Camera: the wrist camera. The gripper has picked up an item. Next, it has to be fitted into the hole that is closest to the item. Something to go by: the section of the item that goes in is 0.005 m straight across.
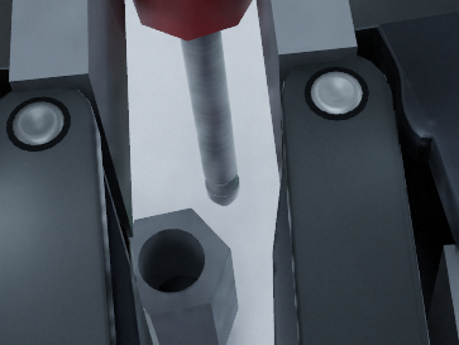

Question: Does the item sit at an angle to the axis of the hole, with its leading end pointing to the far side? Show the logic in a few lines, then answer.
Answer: If it were straight, the item would be seen about 25° from end-on
It's seen about 29° from end-on
Its back end leans 29 - 25 = 4° to the far side, so its leading end points to the near side
Final answer: no
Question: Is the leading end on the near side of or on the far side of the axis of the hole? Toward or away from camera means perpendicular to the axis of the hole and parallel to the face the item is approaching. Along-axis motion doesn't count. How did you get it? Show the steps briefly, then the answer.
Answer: Leading end at (225, 200), hole at (171, 260)
Gap along the axis ≈ 11.0 mm
Pushed straight in, it lands at (228, 229)
Its miss has a component of 18.5 px to the far side
Scale that way ≈ 6.01 px/mm
Offset = 18.5 / 6.01 = 3.1 mm
Final answer: far side
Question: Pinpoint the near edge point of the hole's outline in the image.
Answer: (176, 292)
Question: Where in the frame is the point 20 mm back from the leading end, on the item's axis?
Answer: (214, 129)
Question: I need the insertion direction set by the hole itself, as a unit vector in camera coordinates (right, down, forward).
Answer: [0.05, 0.55, 0.83]
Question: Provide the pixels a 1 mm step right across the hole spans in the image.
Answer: 6.5
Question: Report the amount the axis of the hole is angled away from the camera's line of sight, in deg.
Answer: 22°
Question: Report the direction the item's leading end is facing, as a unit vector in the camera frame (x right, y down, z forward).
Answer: [0.06, 0.61, 0.79]
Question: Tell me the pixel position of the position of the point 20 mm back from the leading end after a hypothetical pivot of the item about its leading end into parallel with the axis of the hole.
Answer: (216, 138)
